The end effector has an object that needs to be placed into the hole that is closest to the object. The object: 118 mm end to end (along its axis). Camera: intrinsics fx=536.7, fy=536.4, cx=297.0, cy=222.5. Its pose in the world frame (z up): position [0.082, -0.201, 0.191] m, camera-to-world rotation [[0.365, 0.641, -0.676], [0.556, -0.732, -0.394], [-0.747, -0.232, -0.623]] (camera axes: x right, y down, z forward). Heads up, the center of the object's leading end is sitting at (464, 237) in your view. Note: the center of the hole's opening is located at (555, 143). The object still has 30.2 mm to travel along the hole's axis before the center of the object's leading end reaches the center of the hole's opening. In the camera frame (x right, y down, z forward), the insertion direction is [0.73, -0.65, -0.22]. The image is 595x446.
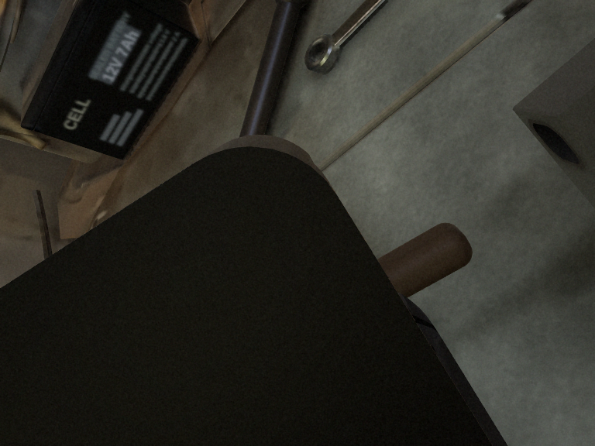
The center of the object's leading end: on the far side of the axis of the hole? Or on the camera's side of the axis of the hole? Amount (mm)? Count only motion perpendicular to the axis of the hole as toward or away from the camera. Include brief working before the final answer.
Leading end at (464, 237), hole at (555, 143)
Gap along the axis ≈ 30.2 mm
Pushed straight in, it lands at (568, 153)
Its miss has a component of 1.9 px towards the camera
Scale that way ≈ 0.96 px/mm
Offset = 1.9 / 0.96 = 2.0 mm
Final answer: Camera's side, 2.0 mm
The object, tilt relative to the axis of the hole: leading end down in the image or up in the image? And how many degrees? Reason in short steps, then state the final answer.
Leading end at (464, 237)
10 mm back along its center line: (428, 257)
If it were straight, that would be at (432, 262)
The difference has a component of 6.8 px up in the image
At about 4.11 px/mm, that's 6.8 / 4.11 = 1.7 mm
Its back end leans asin(1.7 / 10) = 10° that way, so its leading end points down in the image
Final answer: Down, 10°
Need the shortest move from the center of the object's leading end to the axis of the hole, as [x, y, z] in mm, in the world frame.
[-4.3, 0.1, 0.4]
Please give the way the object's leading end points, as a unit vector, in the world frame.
[0.10, 0.91, -0.41]
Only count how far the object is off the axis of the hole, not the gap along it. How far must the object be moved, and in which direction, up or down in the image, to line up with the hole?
3.8 mm up
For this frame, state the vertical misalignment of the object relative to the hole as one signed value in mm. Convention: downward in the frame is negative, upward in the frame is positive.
-3.8 mm
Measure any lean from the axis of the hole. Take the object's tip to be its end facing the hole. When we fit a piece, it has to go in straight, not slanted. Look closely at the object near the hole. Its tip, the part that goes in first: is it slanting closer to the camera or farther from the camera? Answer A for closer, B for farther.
B
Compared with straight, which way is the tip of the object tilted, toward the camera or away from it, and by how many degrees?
Away from the camera, 5°
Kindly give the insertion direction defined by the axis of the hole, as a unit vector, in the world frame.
[0.00, 0.97, -0.26]
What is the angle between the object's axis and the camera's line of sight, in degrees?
86°
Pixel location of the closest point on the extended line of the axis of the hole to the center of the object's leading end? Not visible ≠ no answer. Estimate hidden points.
(454, 225)
